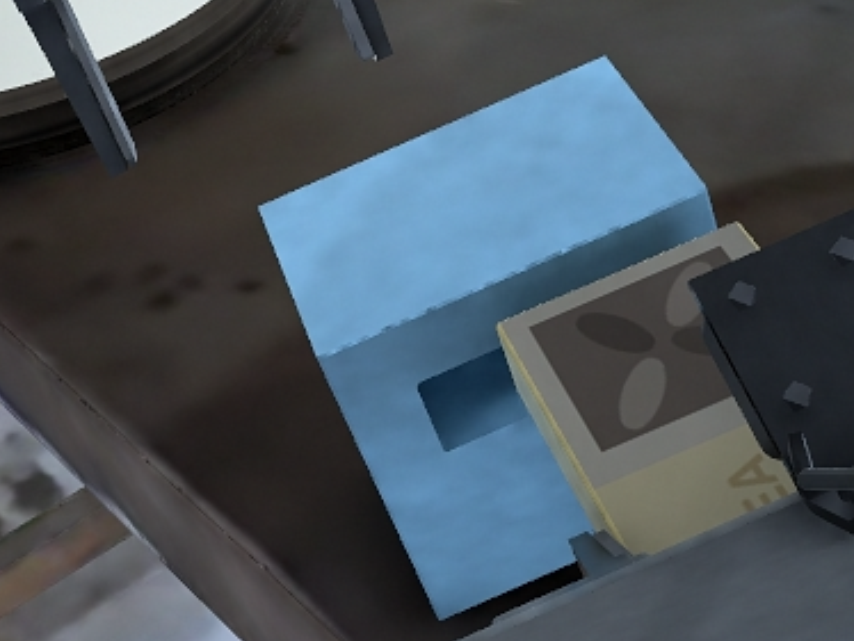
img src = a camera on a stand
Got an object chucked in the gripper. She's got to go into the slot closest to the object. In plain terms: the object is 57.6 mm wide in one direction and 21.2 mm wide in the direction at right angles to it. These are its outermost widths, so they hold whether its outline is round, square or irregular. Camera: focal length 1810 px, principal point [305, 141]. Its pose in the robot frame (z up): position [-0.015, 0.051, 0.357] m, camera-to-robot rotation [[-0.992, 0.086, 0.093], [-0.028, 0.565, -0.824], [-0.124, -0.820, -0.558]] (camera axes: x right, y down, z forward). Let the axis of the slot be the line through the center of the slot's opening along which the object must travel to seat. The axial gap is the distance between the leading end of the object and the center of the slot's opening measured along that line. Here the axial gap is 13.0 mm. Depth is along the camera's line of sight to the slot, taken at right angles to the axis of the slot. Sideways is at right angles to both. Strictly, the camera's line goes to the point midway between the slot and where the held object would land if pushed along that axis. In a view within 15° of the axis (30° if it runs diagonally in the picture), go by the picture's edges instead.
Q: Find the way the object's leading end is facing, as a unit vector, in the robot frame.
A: [0.28, -0.96, 0.00]

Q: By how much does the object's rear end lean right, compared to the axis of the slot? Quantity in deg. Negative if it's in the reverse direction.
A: 1

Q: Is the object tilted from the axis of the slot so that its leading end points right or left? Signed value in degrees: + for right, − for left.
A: -1

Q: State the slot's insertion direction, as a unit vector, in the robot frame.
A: [0.27, -0.96, 0.00]

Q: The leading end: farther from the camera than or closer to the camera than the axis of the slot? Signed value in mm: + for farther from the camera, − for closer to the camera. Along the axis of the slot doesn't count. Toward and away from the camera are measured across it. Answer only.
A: -17.8

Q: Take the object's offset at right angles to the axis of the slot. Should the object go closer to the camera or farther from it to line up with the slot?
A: Farther

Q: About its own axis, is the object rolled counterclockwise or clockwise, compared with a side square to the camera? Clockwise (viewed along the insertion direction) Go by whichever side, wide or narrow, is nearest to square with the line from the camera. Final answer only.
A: Clockwise

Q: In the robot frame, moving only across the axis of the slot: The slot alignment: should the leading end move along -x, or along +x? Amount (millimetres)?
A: +x, 13.4 mm

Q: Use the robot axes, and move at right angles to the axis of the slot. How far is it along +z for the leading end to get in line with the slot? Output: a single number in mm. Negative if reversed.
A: -24.3

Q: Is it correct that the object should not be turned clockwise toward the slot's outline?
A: Yes

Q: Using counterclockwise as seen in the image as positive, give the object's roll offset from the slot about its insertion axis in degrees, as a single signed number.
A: -2

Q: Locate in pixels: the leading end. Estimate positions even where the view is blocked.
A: [625, 304]

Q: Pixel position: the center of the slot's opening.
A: [549, 366]

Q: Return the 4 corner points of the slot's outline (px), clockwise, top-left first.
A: [415, 384], [658, 278], [679, 350], [444, 453]

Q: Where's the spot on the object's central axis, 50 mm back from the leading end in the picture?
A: [726, 455]

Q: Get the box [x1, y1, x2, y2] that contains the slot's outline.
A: [415, 278, 679, 453]

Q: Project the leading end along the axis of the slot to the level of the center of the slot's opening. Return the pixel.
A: [603, 270]

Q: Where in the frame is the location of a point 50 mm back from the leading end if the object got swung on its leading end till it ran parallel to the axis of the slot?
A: [723, 457]
